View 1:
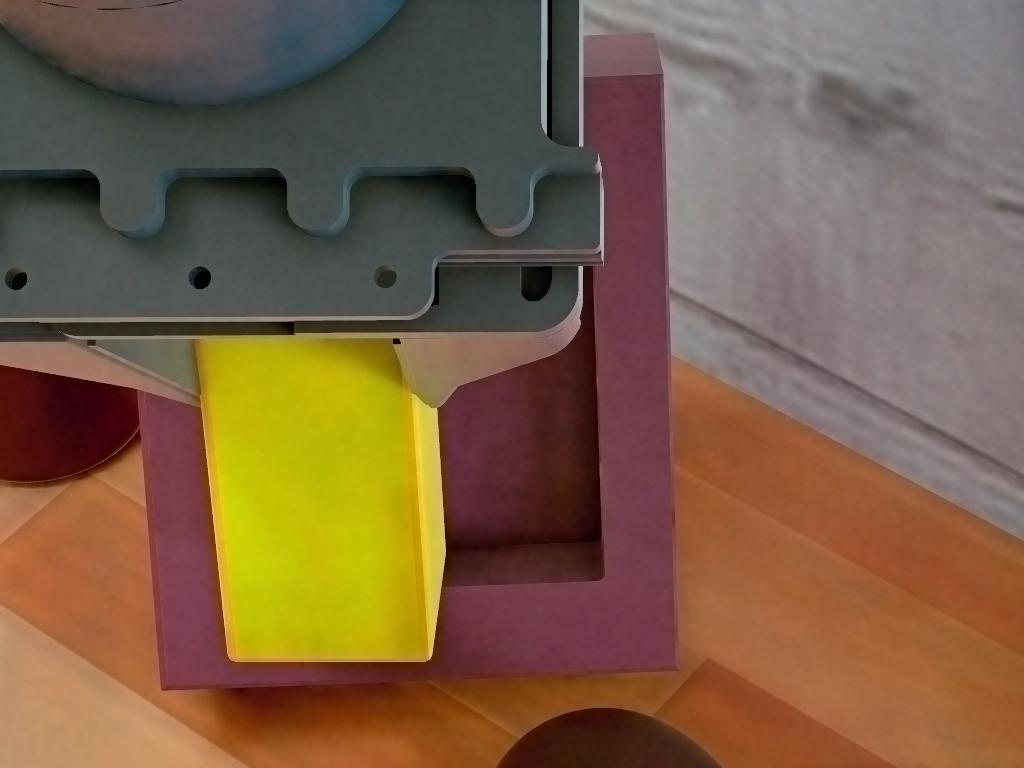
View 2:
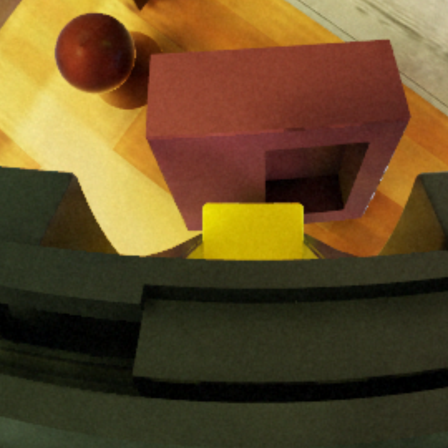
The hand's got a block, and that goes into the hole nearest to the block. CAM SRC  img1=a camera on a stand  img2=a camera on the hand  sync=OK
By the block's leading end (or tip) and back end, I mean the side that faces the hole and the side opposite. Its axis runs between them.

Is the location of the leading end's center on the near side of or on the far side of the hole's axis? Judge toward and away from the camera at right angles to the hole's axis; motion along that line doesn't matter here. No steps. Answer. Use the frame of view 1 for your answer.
Near side
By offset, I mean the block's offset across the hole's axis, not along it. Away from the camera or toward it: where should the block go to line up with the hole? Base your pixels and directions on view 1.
Away from it
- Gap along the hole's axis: 10.6 mm
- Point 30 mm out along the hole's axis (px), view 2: [320, 264]
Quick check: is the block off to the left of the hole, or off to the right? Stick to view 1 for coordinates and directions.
It's off to the left.
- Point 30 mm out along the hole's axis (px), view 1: [484, 446]
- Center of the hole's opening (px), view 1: [485, 380]
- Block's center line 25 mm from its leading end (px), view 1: [316, 473]
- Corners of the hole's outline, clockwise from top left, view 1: [360, 171], [591, 161], [605, 580], [383, 589]
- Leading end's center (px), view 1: [335, 378]
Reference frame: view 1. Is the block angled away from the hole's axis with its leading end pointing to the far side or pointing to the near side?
Near side
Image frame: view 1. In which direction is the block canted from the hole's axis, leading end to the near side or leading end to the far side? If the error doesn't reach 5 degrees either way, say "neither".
Near side
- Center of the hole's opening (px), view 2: [310, 185]
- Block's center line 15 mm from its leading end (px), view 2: [253, 256]
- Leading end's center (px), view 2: [253, 213]
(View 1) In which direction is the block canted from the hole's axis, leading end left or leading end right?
Right
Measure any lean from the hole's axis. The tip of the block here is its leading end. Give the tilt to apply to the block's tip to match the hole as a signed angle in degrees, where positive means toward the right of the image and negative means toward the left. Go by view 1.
-2.1°
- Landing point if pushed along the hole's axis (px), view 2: [252, 185]
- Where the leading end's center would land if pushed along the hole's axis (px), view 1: [339, 356]
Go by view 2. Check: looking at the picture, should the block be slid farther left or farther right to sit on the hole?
Farther right
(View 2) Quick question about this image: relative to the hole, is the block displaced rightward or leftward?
It's displaced leftward.
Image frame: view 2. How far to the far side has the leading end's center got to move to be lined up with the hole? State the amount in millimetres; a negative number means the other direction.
+5.7
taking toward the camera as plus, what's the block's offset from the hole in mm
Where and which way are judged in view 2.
+5.7 mm
